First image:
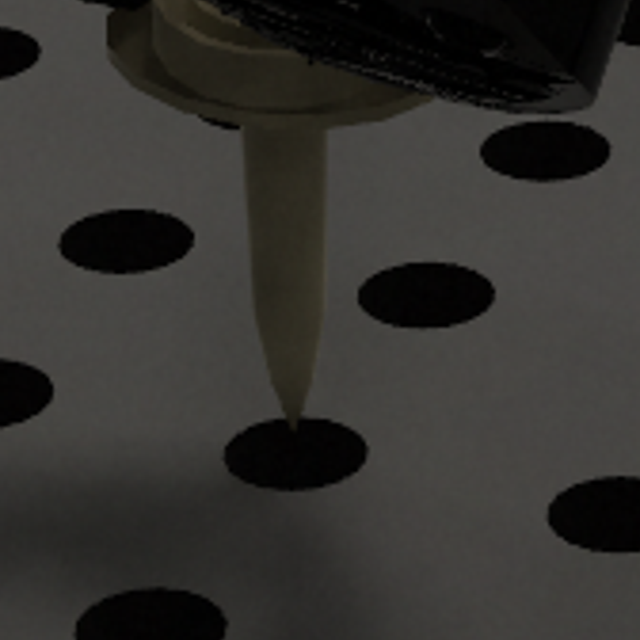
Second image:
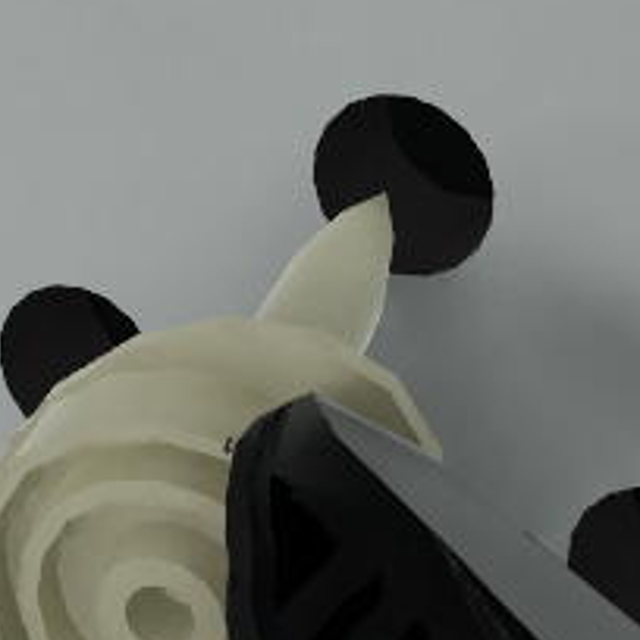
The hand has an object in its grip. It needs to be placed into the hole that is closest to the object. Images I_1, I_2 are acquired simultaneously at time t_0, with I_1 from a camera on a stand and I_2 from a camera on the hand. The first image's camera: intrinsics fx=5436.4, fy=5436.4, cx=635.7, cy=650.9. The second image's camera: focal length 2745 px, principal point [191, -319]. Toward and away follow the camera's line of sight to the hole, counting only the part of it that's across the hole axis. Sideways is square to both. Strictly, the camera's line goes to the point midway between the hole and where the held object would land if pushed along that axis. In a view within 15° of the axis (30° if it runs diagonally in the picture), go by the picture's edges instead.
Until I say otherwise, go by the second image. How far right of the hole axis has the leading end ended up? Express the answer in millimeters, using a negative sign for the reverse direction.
-0.4
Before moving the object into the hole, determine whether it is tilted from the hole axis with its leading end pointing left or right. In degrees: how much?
Left, 8 deg
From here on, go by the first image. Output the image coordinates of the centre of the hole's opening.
[295, 453]
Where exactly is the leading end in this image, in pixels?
[293, 433]
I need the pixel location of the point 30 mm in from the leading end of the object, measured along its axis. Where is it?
[282, 83]
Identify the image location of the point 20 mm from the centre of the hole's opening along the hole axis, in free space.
[283, 202]
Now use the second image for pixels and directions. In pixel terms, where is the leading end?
[386, 191]
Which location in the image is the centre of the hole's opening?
[402, 185]
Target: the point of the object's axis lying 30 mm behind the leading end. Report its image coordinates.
[222, 501]
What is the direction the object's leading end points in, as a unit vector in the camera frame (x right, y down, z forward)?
[0.30, -0.27, 0.92]
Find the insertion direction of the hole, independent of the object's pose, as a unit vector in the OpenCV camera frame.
[0.42, -0.20, 0.88]
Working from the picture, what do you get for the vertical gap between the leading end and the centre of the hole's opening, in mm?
1.4 mm
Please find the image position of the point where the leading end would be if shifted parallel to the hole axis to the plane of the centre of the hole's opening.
[395, 182]
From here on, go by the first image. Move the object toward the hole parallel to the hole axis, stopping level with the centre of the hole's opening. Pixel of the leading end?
[294, 450]
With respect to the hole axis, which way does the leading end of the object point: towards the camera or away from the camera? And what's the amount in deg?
Away, 8 deg
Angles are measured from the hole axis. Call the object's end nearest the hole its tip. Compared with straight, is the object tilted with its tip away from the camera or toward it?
It's tilted with its tip away from the camera.
